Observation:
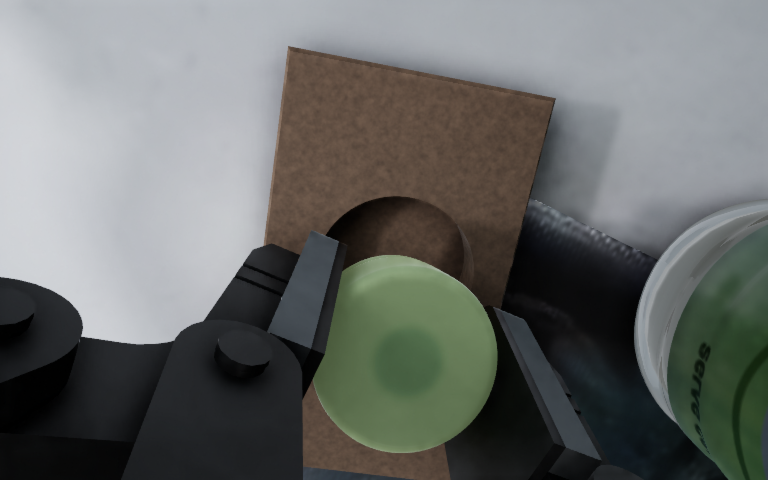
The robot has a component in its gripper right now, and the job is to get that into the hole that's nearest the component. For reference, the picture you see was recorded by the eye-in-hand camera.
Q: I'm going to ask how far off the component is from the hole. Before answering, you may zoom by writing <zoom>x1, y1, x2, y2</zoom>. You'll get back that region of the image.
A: <zoom>170, 80, 570, 480</zoom>
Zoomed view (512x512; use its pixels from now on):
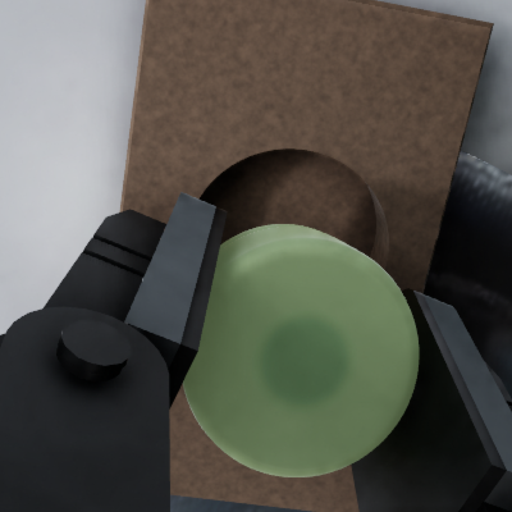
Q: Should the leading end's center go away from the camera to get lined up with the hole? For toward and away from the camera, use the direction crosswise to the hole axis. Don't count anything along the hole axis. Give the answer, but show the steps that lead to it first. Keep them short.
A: Leading end at (281, 325), hole at (287, 249)
Gap along the axis ≈ 19.0 mm
Pushed straight in, it lands at (275, 275)
Its miss has a component of 23.5 px away from the camera
Scale that way ≈ 5.52 px/mm
Offset = 23.5 / 5.52 = 4.3 mm
So: no
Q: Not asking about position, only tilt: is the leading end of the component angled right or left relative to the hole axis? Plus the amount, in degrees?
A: left, 7°
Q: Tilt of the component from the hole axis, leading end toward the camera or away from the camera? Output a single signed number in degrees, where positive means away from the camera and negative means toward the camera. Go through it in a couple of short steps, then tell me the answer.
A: Leading end at (281, 325)
10 mm back along its center line: (293, 343)
If it were straight, that would be at (286, 361)
The difference has a component of 14.7 px toward the camera
At about 7.03 px/mm, that's 14.7 / 7.03 = 2.1 mm
Its back end leans asin(2.1 / 10) = 12° that way, so its leading end points away from the camera
So: 12
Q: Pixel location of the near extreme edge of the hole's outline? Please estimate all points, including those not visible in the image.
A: (272, 150)
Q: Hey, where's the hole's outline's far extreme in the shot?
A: (302, 340)
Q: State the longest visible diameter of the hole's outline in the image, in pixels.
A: 204 px
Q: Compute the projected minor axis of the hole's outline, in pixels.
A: 191 px
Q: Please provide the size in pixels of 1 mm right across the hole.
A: 5.9
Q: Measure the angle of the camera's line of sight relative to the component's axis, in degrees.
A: 16°
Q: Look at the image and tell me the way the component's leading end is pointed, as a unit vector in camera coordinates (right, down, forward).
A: [-0.14, -0.05, 0.99]
